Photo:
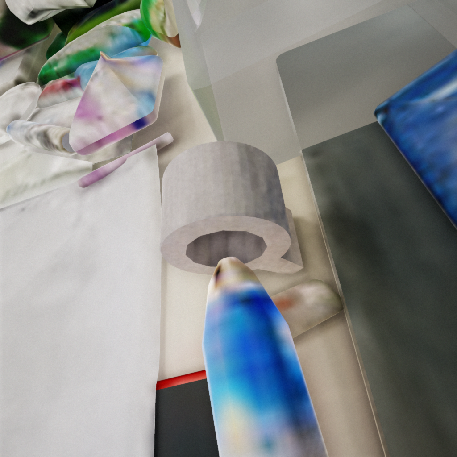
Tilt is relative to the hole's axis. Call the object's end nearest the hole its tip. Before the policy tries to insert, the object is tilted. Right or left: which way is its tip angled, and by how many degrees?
Left, 7.9 degrees
